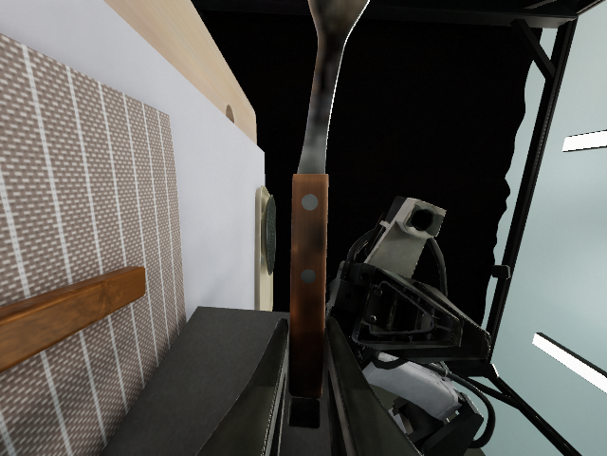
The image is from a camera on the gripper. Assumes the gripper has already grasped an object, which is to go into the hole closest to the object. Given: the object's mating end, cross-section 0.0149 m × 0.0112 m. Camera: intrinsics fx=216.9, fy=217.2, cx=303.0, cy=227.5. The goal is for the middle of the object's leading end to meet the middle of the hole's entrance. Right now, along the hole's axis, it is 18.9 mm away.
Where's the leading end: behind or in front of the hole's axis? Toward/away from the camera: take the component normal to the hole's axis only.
behind

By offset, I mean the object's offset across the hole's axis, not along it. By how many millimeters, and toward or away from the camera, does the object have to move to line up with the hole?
0.7 mm toward the camera.

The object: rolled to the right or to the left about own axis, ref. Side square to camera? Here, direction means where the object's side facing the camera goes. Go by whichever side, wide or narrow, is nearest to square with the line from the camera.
left

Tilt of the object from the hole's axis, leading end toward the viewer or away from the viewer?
toward

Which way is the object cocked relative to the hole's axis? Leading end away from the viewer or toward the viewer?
toward

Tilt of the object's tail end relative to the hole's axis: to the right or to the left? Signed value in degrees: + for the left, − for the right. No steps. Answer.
1

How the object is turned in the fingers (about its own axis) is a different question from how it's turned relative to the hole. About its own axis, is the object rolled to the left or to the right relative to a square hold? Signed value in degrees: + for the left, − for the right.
5

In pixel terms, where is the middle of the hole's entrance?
(304, 412)

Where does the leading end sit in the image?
(305, 388)

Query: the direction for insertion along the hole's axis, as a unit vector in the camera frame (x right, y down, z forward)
[-0.03, 0.90, 0.44]

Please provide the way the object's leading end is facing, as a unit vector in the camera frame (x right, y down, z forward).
[-0.03, 0.97, 0.25]

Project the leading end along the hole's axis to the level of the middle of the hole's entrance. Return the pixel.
(304, 410)

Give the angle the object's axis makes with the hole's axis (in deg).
12 deg
